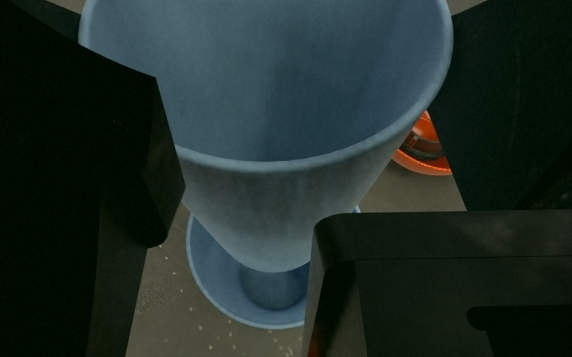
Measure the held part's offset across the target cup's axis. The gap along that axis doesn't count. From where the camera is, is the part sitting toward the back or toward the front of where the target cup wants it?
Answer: back

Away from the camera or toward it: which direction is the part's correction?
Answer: Toward the camera.

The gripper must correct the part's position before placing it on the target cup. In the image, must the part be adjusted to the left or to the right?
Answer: To the right

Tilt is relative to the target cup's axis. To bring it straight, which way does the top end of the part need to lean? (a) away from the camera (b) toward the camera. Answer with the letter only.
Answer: b

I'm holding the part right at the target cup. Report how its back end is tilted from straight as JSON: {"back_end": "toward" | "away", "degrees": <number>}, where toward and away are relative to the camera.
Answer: {"back_end": "away", "degrees": 5}

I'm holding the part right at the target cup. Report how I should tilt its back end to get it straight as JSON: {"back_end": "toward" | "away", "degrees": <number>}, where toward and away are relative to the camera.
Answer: {"back_end": "toward", "degrees": 5}
